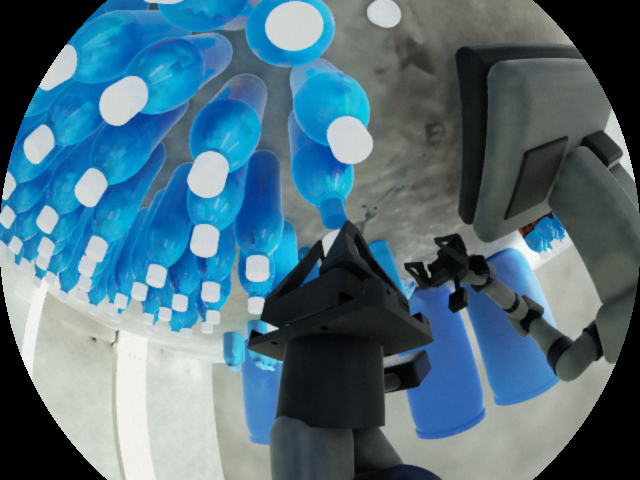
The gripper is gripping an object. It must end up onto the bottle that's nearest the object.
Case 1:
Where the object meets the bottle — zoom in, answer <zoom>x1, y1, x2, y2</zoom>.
<zoom>300, 200, 400, 300</zoom>
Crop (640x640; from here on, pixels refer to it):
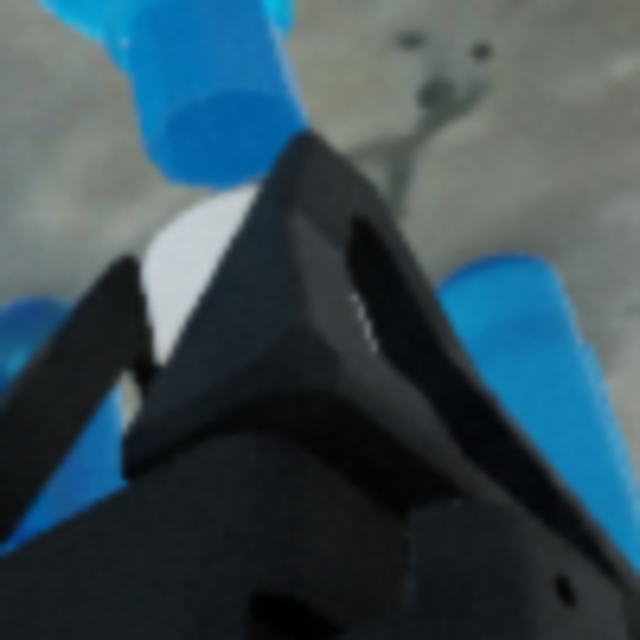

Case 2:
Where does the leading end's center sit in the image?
(255, 258)

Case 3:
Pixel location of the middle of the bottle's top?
(227, 137)

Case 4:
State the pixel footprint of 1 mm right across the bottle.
6.6

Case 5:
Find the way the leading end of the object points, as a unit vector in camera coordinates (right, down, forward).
[-0.14, -0.79, 0.59]

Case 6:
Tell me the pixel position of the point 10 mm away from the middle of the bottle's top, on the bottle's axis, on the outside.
(240, 188)

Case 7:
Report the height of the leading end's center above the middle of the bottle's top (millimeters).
29

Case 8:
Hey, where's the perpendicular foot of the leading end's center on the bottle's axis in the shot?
(265, 291)

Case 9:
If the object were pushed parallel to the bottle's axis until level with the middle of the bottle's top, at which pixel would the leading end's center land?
(217, 103)

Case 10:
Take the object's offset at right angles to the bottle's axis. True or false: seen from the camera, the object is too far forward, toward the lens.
True

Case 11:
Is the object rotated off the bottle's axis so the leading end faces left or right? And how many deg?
0°
